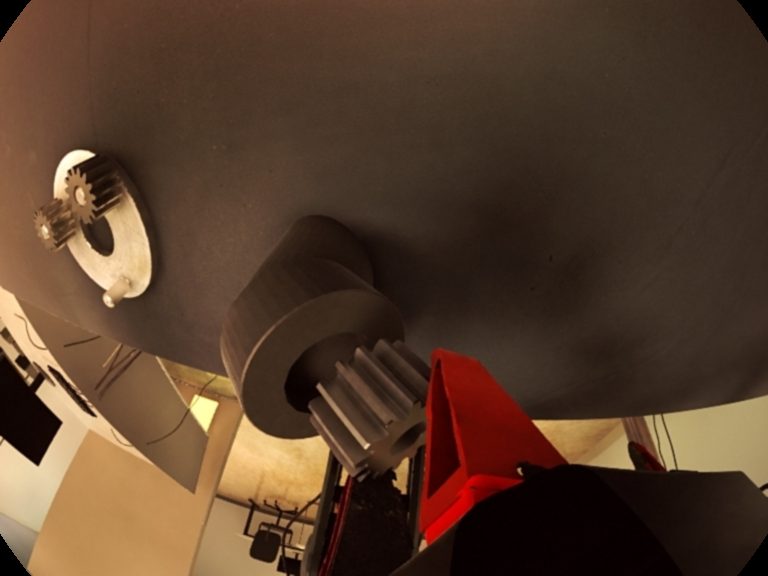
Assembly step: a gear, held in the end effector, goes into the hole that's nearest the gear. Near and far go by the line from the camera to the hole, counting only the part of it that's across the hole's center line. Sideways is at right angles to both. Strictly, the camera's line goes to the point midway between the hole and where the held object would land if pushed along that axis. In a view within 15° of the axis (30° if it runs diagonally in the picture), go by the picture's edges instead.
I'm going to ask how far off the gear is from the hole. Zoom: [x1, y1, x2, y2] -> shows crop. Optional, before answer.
[150, 200, 460, 510]
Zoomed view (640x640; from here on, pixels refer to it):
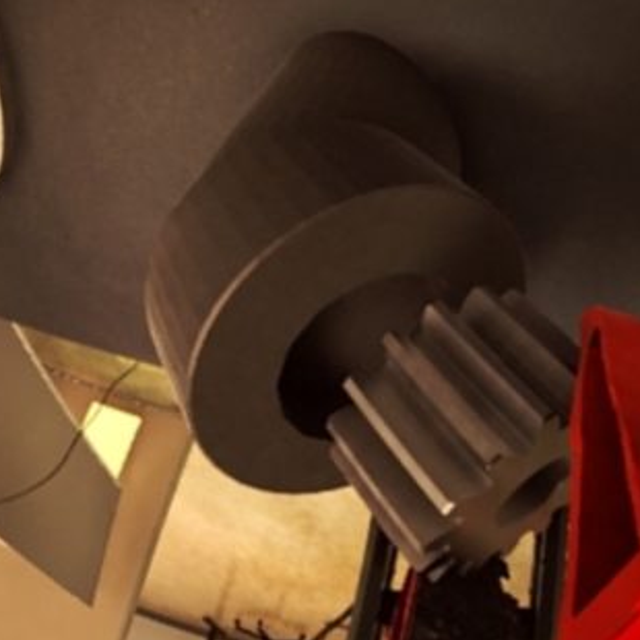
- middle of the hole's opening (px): (376, 363)
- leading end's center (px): (436, 386)
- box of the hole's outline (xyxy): [278, 271, 463, 440]
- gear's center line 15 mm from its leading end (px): (492, 448)
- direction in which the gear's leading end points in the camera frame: [-0.61, -0.48, 0.63]
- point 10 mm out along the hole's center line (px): (402, 394)
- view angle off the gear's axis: 60.4 degrees
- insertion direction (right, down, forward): [-0.60, -0.42, 0.68]

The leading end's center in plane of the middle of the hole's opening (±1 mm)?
no
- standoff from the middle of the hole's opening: 21.2 mm
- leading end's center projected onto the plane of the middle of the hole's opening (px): (374, 316)

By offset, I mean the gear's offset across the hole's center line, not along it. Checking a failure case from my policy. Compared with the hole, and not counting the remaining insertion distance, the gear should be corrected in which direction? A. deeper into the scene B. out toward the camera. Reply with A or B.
A

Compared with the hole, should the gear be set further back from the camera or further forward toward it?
Further back

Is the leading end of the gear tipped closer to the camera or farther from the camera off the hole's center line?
closer
